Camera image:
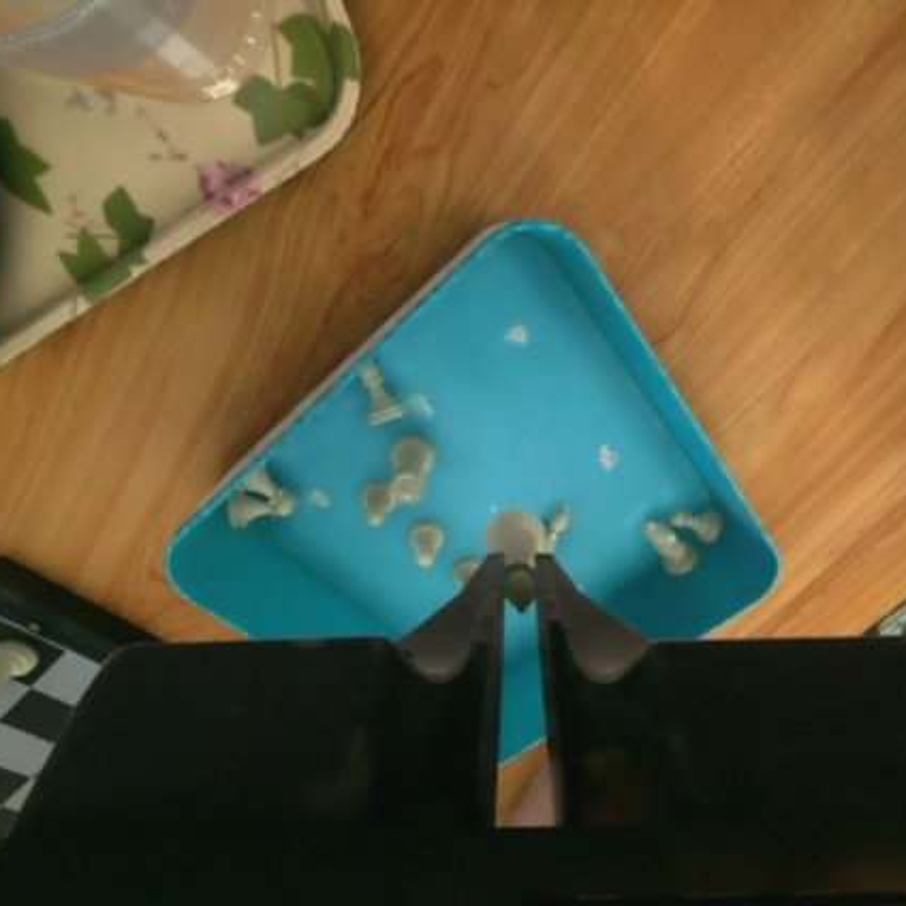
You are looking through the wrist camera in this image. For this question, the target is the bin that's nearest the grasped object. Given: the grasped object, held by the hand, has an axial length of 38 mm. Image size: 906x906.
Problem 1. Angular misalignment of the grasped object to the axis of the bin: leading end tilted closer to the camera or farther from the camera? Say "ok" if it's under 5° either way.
ok
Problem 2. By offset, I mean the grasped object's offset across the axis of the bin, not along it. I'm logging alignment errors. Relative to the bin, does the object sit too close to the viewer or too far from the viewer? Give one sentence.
It sits too close to the viewer.
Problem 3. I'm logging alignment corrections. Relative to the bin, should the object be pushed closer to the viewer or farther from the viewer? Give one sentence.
It should be pushed farther from the viewer.
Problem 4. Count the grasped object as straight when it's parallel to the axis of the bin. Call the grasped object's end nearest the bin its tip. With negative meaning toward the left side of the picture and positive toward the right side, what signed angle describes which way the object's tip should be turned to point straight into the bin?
-4.1°
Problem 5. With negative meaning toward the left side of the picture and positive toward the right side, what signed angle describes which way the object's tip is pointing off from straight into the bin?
+4.1°
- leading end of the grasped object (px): [514, 534]
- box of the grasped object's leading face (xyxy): [485, 508, 544, 558]
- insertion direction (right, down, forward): [-0.13, -0.47, 0.87]
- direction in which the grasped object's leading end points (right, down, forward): [-0.06, -0.50, 0.86]
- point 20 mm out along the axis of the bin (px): [509, 608]
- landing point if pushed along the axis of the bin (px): [509, 510]
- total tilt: 4.2°
